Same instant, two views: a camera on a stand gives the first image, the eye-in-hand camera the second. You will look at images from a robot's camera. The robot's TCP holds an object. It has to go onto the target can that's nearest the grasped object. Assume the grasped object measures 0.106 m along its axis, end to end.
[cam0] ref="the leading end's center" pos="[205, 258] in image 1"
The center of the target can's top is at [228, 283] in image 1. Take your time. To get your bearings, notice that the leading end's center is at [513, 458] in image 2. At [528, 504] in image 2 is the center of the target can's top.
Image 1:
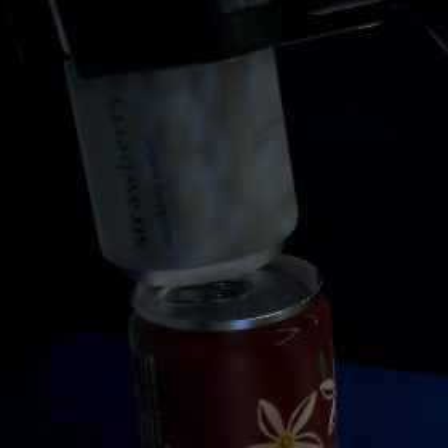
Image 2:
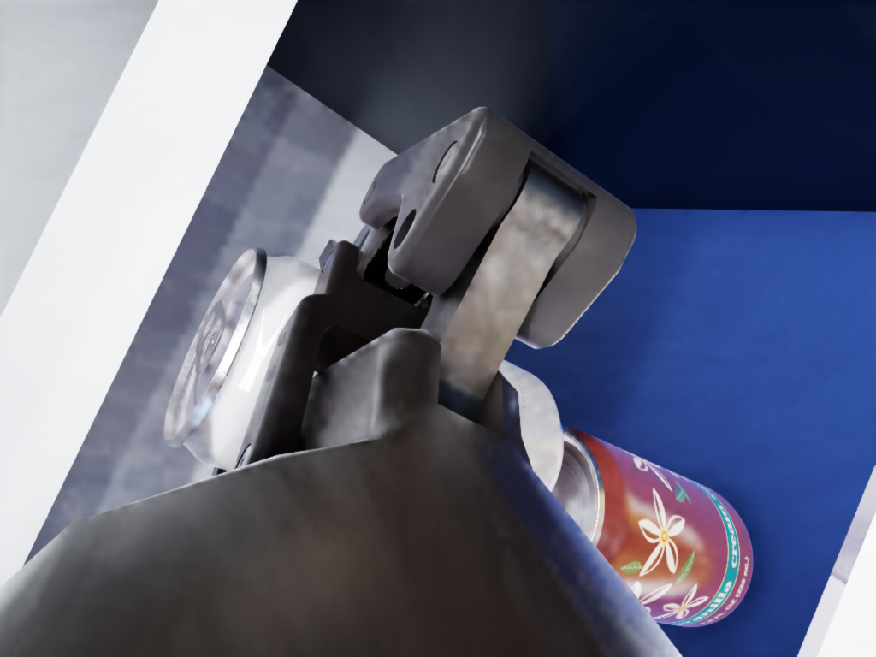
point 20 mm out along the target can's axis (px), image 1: [222, 216]
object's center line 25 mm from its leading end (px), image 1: [191, 176]
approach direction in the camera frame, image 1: [0.03, 0.94, 0.34]
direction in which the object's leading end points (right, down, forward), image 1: [0.12, 0.94, 0.31]
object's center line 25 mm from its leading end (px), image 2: [456, 436]
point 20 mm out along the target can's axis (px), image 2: [485, 490]
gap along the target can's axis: 2.5 mm
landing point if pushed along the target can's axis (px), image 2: [518, 459]
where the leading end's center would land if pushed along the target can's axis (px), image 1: [205, 266]
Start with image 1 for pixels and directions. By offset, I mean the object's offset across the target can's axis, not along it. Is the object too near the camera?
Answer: No
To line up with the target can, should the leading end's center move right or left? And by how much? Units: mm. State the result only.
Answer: right, 5.9 mm
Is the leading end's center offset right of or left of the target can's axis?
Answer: left
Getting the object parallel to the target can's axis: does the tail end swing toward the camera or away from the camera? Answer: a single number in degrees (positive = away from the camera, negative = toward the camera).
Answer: -3
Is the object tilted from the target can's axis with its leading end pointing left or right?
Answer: right
